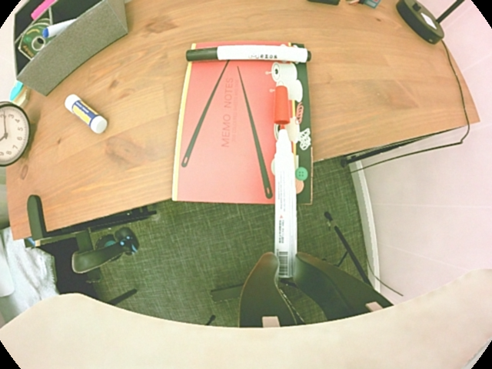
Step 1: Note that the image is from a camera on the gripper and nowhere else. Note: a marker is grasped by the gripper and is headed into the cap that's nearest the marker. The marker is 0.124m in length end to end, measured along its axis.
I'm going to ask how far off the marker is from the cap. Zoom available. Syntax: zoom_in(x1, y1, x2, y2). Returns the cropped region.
zoom_in(220, 70, 320, 170)
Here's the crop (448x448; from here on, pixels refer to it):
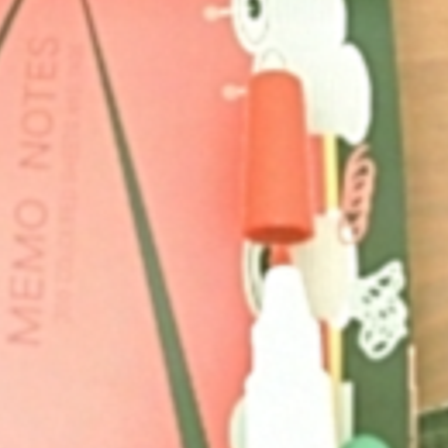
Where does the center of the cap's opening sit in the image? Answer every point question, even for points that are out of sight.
[278, 234]
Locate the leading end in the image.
[281, 250]
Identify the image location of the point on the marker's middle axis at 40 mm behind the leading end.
[290, 437]
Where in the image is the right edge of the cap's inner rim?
[308, 235]
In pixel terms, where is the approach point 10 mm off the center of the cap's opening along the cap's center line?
[278, 282]
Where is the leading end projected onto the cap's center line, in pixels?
[278, 253]
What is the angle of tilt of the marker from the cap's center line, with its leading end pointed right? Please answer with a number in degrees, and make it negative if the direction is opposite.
-3
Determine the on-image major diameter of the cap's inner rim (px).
61 px
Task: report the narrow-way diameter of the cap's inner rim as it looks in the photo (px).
20 px
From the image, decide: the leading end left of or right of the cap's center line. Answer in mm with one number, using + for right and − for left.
1
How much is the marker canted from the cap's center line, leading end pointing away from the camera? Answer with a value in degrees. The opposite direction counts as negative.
15
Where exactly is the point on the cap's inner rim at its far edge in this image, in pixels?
[278, 244]
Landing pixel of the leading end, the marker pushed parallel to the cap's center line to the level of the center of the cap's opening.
[280, 231]
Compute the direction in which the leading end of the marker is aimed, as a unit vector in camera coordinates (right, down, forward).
[0.03, -0.96, 0.29]
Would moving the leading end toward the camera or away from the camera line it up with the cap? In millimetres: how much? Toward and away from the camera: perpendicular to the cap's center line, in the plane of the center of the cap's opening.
away, 2 mm
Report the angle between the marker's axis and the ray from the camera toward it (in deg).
57°
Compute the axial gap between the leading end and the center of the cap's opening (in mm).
4 mm
